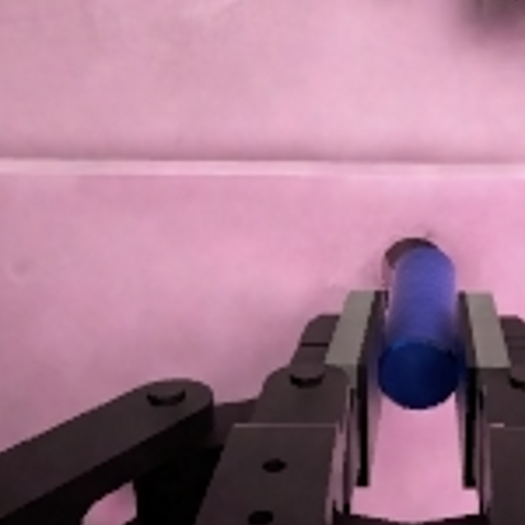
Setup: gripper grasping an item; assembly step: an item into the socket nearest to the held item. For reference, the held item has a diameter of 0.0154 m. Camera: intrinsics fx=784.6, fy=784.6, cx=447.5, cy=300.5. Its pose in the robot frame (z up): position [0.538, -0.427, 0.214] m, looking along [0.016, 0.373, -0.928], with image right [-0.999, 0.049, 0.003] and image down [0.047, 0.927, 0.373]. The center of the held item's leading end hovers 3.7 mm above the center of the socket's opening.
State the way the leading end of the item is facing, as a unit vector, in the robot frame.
[0.00, -0.04, -1.00]
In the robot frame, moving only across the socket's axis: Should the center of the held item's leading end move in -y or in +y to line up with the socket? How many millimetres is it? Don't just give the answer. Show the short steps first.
Move right ≈ -2.8 mm, along [-0.99, 0.15, 0.00]
Move away from the camera ≈ 0.1 mm, along [0.15, 0.99, 0.00]
y: -2.8 × 0.15 + 0.1 × 0.99 = -0.3 mm
Final answer: -y, 0.3 mm
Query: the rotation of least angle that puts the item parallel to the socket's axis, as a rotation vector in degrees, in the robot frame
[2, 0, 0]
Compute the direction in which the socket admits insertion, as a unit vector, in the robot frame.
[0.00, 0.00, -1.00]
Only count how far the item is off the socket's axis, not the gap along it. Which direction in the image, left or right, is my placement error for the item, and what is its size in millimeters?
Right, 2.8 mm
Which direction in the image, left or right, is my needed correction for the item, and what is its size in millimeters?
Left, 2.8 mm
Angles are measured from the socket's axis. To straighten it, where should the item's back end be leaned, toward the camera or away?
It should be leaned toward the camera.
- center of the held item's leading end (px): (424, 275)
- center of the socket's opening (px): (413, 269)
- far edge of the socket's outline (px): (411, 300)
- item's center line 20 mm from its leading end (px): (422, 310)
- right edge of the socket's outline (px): (446, 272)
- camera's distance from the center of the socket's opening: 19.2 cm
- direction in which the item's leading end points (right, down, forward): [0.00, -0.41, 0.91]
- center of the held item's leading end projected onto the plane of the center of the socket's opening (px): (425, 270)
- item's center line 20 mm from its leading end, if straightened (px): (422, 307)
